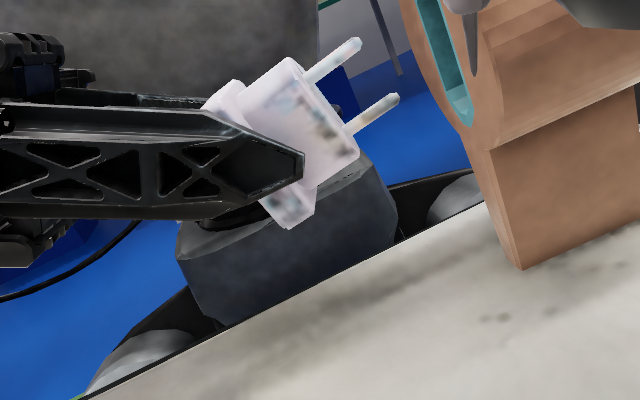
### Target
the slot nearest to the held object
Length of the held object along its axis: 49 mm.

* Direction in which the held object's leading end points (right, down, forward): [0.80, -0.52, -0.30]
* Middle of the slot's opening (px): x=442, y=50
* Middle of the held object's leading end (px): x=380, y=68
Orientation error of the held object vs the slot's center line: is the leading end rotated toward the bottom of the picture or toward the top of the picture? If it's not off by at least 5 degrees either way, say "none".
Up
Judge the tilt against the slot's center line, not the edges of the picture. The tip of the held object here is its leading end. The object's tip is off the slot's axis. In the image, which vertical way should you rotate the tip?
Down
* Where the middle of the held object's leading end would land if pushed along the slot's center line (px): x=429, y=45
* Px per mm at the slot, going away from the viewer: 1.2
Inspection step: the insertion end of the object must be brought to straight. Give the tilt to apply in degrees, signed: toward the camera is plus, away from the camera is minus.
-15°
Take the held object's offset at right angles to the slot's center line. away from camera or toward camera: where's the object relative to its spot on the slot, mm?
away from camera, 8.7 mm
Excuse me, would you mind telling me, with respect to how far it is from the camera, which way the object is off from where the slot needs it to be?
Too far from the camera
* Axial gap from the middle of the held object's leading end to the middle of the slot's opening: 15.1 mm
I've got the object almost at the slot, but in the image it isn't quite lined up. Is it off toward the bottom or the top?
top
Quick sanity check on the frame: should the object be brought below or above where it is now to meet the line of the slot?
Below
